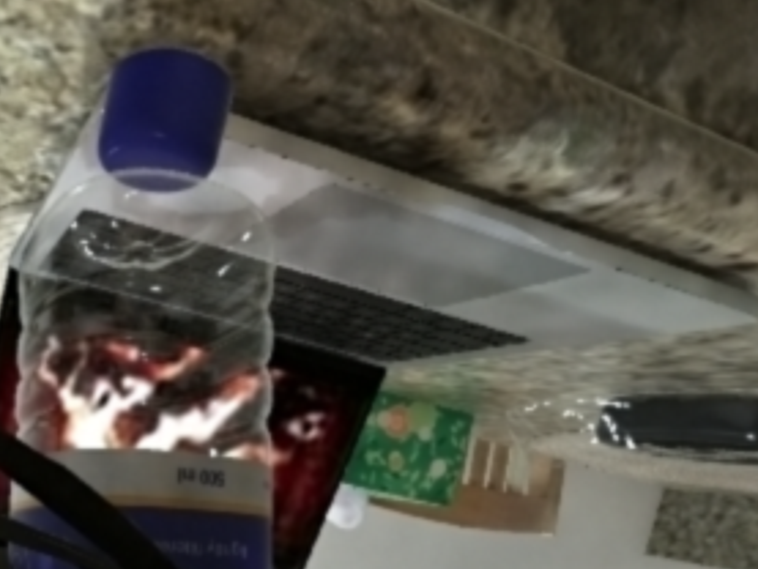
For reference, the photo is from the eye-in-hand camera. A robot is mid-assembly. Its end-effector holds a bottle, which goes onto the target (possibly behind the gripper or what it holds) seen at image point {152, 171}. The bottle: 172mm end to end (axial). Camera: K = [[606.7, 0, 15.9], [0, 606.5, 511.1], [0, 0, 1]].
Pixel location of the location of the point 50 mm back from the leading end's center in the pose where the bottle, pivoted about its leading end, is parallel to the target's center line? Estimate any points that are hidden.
[100, 412]
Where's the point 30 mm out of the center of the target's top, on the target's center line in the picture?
[126, 289]
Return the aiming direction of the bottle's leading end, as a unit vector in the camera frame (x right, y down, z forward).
[0.04, -1.00, 0.08]
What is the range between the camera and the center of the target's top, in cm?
18.2 cm
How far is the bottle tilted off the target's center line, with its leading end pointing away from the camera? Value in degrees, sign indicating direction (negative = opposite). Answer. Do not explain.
+9
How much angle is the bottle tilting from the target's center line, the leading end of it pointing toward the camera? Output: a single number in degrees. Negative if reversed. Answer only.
-9
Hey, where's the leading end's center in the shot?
[140, 227]
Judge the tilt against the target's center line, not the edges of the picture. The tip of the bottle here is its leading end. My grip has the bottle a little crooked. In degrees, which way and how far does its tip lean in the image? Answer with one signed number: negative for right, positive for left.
10°
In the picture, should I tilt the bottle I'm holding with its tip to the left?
No
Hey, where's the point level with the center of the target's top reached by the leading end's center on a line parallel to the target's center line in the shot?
[150, 181]
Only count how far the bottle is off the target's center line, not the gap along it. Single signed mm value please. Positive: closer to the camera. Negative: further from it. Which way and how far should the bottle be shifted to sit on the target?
5.4
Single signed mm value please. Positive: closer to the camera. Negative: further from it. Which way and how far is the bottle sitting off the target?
-5.4
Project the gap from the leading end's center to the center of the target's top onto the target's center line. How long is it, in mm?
11.8 mm
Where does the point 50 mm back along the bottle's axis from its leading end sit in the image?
[135, 410]
